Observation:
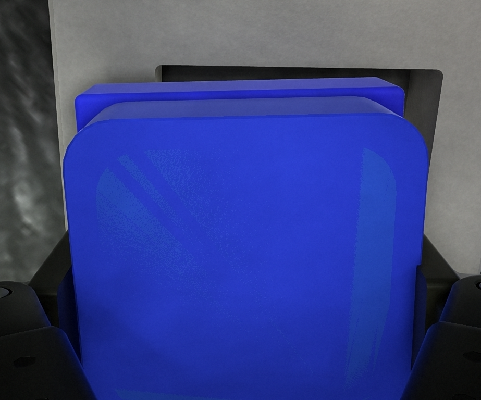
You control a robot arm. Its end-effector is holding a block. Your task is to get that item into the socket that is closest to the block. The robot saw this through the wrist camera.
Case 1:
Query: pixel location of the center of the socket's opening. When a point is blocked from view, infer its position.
(291,202)
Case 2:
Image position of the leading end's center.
(238,218)
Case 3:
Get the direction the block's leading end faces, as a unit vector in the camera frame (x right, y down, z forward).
[-0.01, -0.29, 0.96]
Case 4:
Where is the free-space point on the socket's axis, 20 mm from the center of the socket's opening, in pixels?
(303,236)
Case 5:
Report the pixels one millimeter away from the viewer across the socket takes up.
3.8
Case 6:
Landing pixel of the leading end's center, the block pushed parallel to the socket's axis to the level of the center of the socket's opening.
(236,206)
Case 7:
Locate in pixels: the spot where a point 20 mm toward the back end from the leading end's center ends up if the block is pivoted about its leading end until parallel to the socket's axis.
(243,257)
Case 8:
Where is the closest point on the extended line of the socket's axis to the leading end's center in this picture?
(295,213)
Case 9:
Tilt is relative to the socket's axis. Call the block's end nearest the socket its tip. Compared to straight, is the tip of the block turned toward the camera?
No
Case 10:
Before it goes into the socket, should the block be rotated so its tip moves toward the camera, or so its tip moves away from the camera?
It should be rotated so its tip moves toward the camera.
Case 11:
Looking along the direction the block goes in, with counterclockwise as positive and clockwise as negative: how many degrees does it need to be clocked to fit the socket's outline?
-2.4°
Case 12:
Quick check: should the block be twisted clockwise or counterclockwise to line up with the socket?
clockwise
